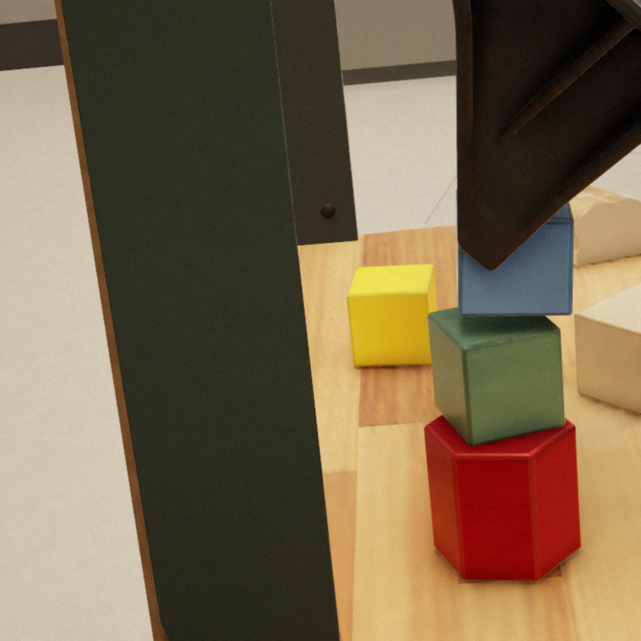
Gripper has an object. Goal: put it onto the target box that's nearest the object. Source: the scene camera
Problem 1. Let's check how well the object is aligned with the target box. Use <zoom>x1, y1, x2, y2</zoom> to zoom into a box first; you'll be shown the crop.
<zoom>331, 100, 641, 410</zoom>
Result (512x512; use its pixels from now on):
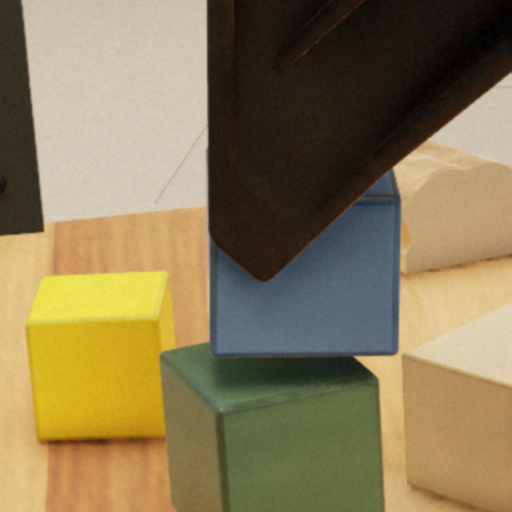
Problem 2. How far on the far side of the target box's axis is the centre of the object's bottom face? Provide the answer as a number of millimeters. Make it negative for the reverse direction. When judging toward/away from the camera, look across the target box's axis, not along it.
2
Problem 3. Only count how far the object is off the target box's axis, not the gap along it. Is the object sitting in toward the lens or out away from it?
out
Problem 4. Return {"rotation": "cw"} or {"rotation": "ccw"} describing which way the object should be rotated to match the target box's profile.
{"rotation": "ccw"}
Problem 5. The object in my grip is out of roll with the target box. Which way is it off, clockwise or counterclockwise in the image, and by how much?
Clockwise, by 19°.
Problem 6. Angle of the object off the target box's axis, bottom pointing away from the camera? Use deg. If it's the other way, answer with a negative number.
0
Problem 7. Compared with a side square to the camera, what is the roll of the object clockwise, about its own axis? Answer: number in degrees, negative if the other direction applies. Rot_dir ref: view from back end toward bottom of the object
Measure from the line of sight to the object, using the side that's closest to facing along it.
-3
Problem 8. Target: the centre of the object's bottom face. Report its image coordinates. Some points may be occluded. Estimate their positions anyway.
x=299, y=325
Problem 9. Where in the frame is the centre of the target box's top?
x=266, y=362
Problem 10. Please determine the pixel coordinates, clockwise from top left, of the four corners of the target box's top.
x=155, y=350, x=313, y=317, x=382, y=375, x=216, y=411
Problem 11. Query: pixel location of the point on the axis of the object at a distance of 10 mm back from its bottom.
x=300, y=269
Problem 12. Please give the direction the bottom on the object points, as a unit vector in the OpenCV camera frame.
[0.04, 0.92, 0.39]
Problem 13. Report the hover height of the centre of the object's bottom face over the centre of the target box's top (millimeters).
5 mm
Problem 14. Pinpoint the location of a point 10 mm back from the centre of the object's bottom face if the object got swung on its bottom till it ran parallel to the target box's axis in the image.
x=296, y=269
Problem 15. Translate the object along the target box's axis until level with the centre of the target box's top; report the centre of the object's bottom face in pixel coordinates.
x=301, y=355
